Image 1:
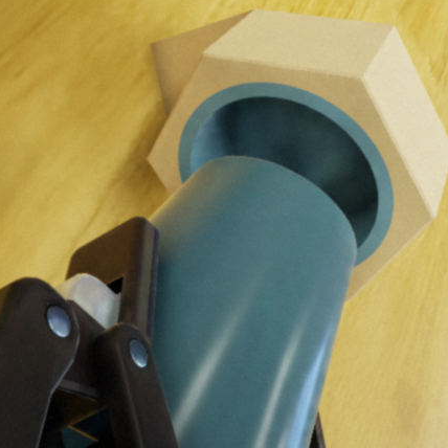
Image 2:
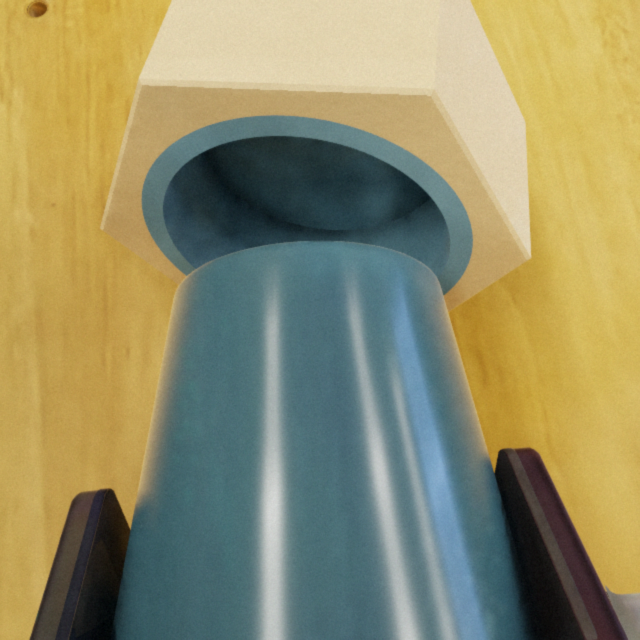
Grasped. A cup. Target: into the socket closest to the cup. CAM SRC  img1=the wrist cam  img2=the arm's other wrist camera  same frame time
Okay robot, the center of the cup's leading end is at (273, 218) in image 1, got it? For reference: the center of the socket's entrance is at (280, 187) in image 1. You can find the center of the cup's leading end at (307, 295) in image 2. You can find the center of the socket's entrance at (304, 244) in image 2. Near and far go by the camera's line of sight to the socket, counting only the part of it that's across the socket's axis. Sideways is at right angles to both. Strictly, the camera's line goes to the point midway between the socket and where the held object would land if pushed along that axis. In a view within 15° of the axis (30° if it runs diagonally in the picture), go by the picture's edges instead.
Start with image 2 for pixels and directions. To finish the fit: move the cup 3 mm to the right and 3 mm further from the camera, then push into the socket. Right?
No. That move goes the wrong way. Tilt the cup's tail end 12 degrees to the left and 9 degrees nearer to the camera, pivoting on its leading end. Shift the cup 3 mm to the left and 3 mm further from the camera. Then guide it straight in.
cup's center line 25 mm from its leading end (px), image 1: (236, 284)
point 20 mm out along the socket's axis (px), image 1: (256, 222)
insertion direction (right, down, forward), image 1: [0.35, -0.49, 0.80]
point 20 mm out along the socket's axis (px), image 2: (290, 320)
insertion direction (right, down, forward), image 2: [0.14, -0.86, 0.48]
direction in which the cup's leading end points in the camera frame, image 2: [-0.05, -0.95, 0.32]
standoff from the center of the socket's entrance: 15 mm
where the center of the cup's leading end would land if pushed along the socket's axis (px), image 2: (317, 240)
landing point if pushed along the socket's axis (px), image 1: (289, 193)
